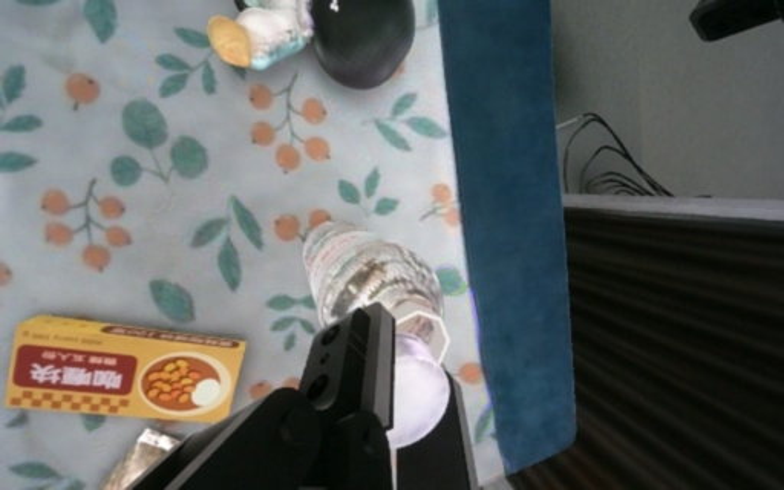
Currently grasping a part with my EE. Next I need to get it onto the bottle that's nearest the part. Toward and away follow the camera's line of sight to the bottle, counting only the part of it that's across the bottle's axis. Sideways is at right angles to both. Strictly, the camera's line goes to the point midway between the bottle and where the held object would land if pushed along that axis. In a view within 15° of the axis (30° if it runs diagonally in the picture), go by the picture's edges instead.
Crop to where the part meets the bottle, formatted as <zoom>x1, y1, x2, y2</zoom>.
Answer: <zoom>250, 220, 520, 490</zoom>
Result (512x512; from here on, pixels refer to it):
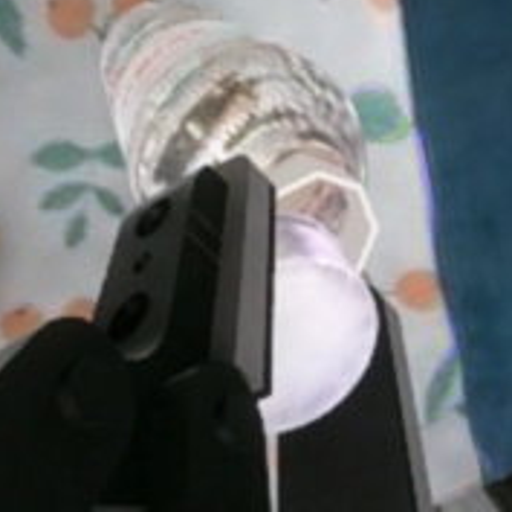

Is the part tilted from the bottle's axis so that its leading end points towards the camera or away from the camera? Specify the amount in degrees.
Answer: Towards, 6°

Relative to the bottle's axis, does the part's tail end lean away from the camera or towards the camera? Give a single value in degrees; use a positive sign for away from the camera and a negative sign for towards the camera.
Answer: 6

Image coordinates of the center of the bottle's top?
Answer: (316, 236)

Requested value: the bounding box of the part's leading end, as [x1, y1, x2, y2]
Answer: [167, 209, 347, 378]

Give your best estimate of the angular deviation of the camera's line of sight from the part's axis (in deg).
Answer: 39°

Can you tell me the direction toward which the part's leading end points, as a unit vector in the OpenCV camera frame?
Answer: [-0.31, -0.26, 0.92]

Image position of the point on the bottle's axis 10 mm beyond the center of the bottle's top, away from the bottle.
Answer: (336, 260)

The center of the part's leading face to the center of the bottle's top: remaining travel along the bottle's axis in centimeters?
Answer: 1.23 cm

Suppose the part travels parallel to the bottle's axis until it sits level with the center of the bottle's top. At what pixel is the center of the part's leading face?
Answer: (242, 262)

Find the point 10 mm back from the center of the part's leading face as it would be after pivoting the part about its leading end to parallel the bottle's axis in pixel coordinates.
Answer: (278, 329)

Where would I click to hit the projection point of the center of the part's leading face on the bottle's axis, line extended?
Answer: (341, 266)
